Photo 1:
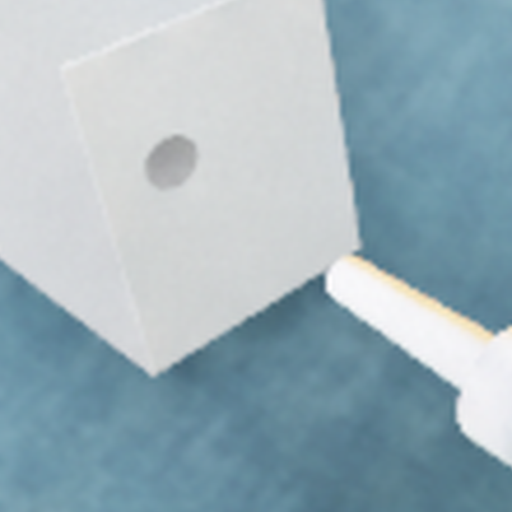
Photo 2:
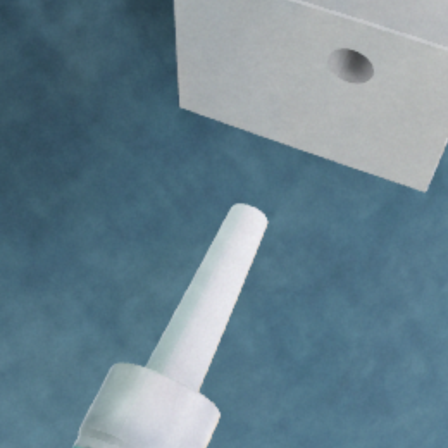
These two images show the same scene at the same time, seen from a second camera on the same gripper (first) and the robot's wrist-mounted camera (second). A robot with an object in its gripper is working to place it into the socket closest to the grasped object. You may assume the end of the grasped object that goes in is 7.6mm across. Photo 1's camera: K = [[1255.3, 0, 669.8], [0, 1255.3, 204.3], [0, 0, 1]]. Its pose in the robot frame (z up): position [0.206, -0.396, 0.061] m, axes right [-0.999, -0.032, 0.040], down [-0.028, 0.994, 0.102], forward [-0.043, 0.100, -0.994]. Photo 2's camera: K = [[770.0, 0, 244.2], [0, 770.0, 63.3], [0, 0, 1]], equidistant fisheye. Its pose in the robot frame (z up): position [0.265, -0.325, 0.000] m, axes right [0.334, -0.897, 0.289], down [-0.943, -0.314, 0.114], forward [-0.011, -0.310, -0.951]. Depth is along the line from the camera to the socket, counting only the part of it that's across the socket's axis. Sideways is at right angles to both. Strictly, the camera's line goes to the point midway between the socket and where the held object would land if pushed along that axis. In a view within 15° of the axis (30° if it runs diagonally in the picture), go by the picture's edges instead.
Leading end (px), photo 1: (343, 276)
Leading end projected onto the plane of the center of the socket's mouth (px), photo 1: (198, 185)
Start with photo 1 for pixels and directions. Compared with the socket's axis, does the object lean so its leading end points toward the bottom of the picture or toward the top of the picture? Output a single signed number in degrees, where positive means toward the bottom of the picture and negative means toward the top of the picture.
0
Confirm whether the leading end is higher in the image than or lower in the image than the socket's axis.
Lower
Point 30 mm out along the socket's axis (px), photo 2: (289, 208)
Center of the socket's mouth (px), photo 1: (172, 162)
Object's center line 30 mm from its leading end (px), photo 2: (166, 390)
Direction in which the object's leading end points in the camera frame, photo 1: [-0.78, -0.39, 0.50]
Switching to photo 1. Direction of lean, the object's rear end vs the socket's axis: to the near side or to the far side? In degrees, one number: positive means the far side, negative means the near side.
-1
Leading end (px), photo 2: (249, 215)
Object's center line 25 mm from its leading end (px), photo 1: (475, 360)
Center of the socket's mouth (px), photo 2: (350, 66)
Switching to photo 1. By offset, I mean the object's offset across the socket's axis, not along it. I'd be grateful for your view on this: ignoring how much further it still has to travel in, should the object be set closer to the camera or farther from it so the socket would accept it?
closer
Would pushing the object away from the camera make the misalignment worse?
Yes
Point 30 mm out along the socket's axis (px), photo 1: (310, 248)
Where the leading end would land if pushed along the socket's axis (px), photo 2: (317, 67)
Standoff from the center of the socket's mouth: 32 mm
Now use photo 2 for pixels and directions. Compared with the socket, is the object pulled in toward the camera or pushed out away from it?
Pushed out
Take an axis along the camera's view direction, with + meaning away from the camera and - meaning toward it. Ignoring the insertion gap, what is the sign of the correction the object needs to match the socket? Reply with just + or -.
-
